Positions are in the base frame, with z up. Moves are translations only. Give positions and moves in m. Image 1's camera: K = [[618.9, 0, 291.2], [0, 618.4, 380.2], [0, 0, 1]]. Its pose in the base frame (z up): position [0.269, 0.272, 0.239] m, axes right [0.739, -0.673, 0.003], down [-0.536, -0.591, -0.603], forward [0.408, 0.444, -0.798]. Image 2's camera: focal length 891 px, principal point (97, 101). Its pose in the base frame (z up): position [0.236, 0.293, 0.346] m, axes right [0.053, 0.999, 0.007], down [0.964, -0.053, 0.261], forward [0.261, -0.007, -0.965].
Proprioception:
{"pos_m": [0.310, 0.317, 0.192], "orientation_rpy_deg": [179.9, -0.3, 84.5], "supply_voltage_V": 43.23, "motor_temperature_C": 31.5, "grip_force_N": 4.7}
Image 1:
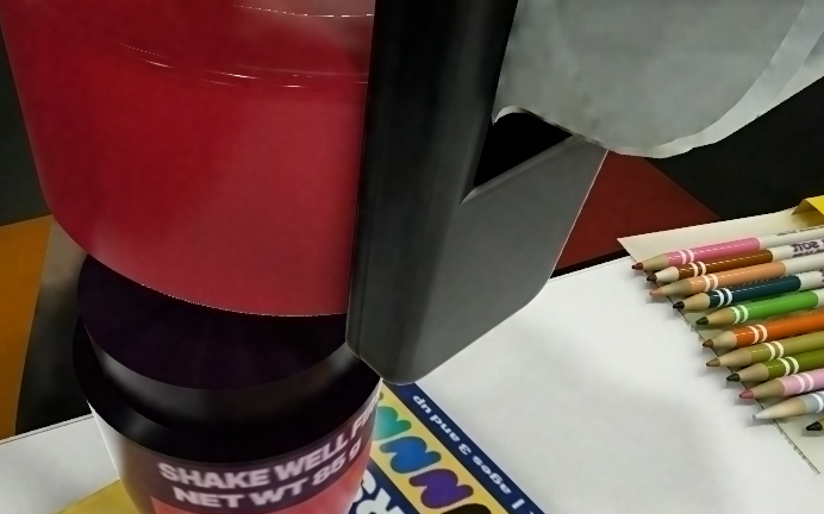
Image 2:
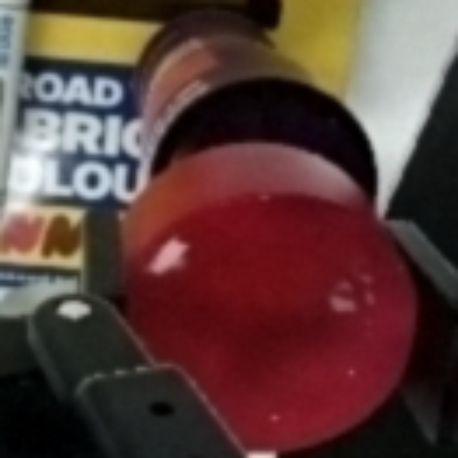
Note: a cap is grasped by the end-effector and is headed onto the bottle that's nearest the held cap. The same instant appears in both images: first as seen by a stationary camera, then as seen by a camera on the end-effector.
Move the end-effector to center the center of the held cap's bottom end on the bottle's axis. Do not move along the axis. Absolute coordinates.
[0.308, 0.326, 0.192]
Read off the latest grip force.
4.7 N
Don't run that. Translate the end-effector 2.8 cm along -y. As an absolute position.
[0.310, 0.289, 0.192]
